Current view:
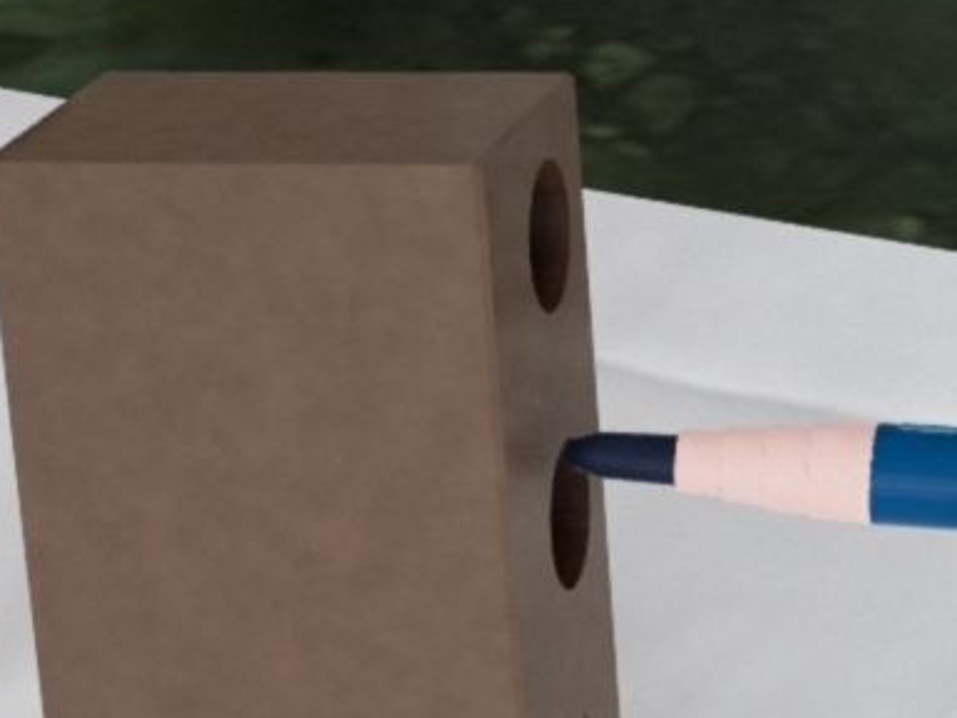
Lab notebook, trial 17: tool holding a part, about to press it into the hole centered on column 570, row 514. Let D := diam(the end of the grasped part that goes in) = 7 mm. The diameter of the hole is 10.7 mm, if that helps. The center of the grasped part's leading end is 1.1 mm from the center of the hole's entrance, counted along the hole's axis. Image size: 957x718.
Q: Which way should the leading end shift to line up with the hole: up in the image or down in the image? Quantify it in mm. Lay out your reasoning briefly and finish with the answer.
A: Leading end at (563, 452), hole at (570, 514)
Gap along the axis ≈ 1.1 mm
Pushed straight in, it lands at (547, 452)
Its miss has a component of 61.6 px up in the image
Scale that way ≈ 14.54 px/mm
Offset = 61.6 / 14.54 = 4.2 mm
Answer: down, 4.2 mm

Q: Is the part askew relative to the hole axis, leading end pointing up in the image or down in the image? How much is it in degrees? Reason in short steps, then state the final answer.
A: Leading end at (563, 452)
20 mm back along its center line: (854, 472)
If it were straight, that would be at (851, 456)
The difference has a component of 16.0 px down in the image
At about 14.76 px/mm, that's 16.0 / 14.76 = 1.1 mm
Its back end leans asin(1.1 / 20) = 3° that way, so its leading end points up in the image
Answer: up, 3°

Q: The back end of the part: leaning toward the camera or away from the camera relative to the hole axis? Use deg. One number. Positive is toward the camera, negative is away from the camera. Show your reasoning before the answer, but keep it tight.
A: Leading end at (563, 452)
20 mm back along its center line: (854, 472)
If it were straight, that would be at (851, 456)
The difference has a component of 5.7 px away from the camera
At about 2.99 px/mm, that's 5.7 / 2.99 = 1.9 mm
Its back end leans asin(1.9 / 20) = 5° that way, so its leading end points toward the camera
Answer: -5

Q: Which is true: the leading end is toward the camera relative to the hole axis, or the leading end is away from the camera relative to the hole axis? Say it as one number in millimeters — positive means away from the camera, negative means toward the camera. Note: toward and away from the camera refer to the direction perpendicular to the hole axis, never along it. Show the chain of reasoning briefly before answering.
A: Leading end at (563, 452), hole at (570, 514)
Gap along the axis ≈ 1.1 mm
Pushed straight in, it lands at (547, 452)
Its miss has a component of 24.1 px toward the camera
Scale that way ≈ 3.82 px/mm
Offset = 24.1 / 3.82 = 6.3 mm
Answer: -6.3
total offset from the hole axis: 7.6 mm
